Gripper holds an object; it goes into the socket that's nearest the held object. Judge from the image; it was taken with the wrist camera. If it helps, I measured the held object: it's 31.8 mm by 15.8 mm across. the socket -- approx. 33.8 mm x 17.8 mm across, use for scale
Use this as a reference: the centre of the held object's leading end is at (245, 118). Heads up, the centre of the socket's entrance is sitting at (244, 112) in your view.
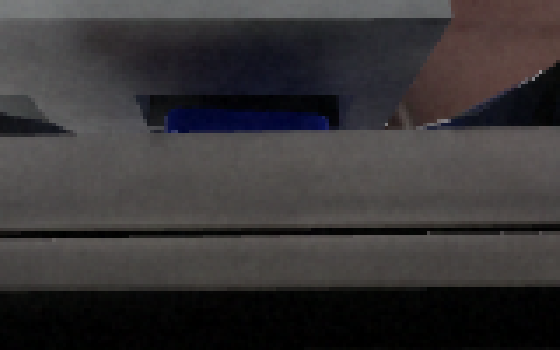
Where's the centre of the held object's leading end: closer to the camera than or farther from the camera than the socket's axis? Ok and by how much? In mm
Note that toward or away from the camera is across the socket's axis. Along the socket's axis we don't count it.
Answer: Farther, 1.6 mm
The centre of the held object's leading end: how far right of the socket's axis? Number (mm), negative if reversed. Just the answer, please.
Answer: 0.3
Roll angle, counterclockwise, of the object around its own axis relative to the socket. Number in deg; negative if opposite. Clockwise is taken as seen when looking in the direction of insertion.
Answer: -9
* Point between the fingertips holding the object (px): (253, 220)
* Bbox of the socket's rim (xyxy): [134, 94, 354, 127]
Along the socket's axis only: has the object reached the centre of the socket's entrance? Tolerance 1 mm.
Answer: Yes
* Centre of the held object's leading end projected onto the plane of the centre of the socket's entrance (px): (245, 114)
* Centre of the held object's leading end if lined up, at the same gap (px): (244, 115)
